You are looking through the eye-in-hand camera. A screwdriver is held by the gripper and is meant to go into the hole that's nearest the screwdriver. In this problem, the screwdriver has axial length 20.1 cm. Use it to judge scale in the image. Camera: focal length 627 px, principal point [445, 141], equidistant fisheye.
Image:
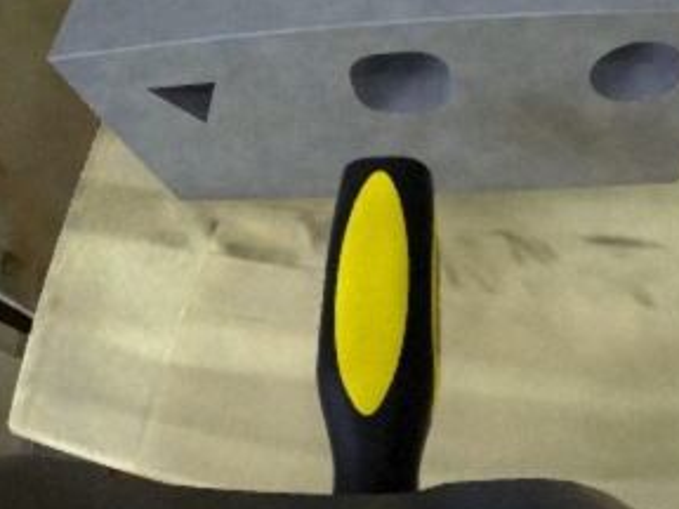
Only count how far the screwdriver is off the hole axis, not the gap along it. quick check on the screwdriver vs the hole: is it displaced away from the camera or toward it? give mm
toward the camera, 2.8 mm

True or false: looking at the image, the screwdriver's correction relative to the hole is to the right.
True

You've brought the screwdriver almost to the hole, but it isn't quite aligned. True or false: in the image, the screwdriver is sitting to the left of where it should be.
True
